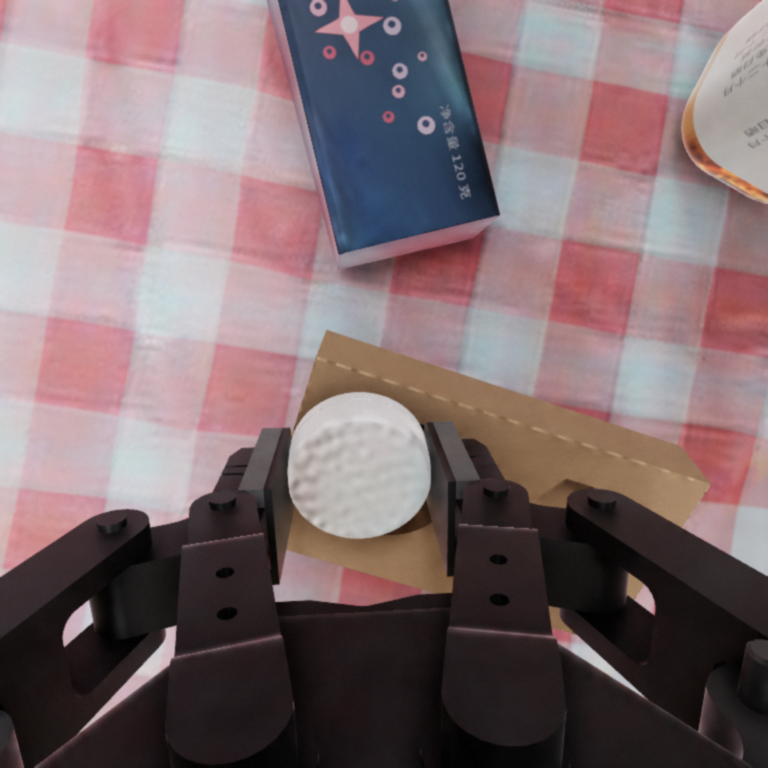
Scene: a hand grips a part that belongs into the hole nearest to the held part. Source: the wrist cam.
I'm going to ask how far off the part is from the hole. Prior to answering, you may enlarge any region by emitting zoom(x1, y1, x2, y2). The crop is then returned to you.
zoom(170, 210, 490, 530)
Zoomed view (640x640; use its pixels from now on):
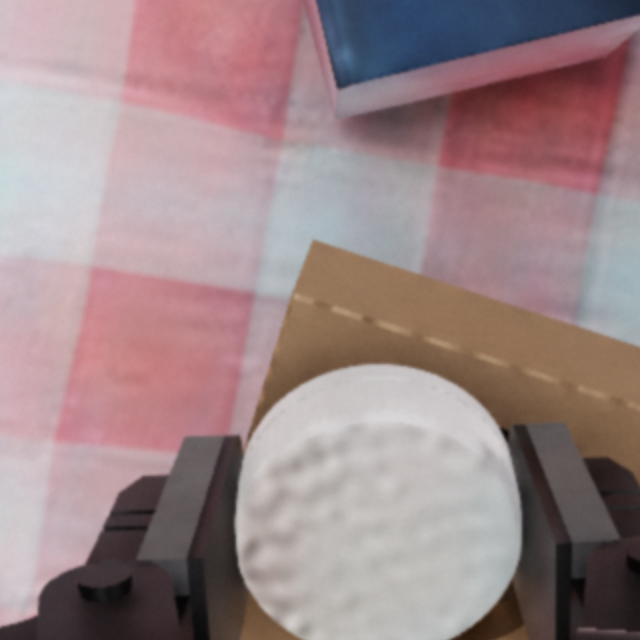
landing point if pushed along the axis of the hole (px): (380, 467)
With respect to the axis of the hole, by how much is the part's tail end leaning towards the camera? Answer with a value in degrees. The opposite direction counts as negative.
+1
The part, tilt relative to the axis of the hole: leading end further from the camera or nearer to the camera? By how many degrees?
1° further
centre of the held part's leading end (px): (377, 487)
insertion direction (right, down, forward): [0.04, -0.41, 0.91]
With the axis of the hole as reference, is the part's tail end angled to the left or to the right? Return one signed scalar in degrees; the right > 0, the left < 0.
+6
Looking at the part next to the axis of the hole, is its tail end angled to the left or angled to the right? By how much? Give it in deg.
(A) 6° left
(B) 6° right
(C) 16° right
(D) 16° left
B
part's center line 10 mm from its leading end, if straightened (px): (371, 528)
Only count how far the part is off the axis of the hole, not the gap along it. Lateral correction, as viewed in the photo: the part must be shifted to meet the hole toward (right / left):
Right
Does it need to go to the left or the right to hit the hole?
right
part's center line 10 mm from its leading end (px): (379, 528)
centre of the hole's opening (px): (435, 536)
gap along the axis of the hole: 5.3 mm
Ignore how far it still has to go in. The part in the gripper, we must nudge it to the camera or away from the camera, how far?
Away from the camera, 10.0 mm.
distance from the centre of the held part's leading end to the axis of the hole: 13.0 mm
